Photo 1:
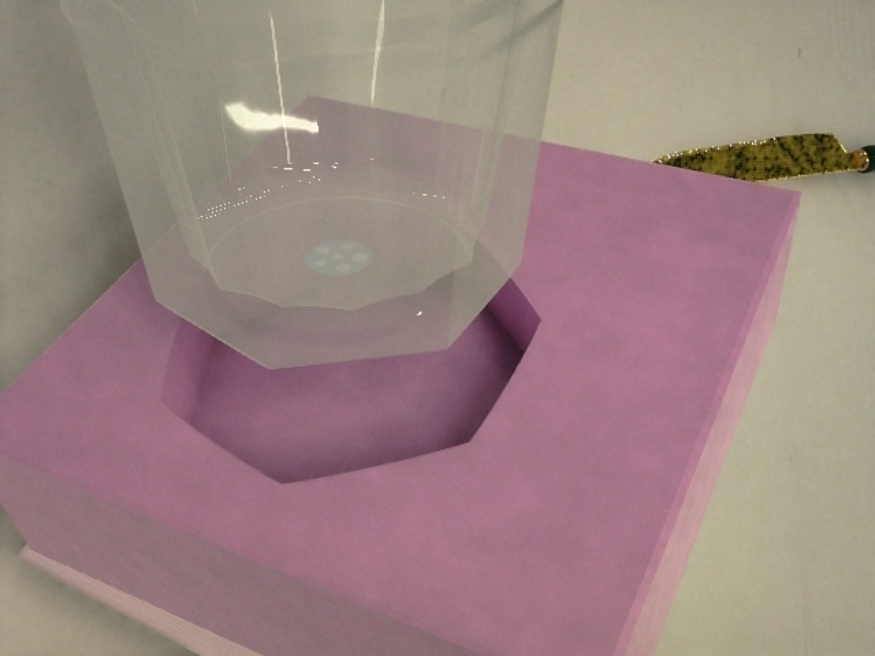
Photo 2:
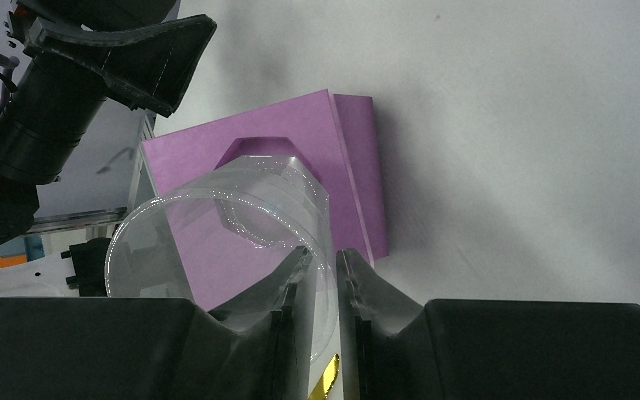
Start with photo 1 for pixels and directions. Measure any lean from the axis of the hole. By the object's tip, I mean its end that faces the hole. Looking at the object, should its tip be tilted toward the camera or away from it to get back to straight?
away
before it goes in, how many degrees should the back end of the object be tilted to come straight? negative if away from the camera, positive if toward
+7°
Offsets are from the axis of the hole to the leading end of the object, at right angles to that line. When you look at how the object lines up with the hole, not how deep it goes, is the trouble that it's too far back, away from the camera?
Yes
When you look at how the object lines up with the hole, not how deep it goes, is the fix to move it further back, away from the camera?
No
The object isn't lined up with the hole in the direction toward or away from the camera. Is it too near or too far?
Too far
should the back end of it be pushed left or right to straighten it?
left
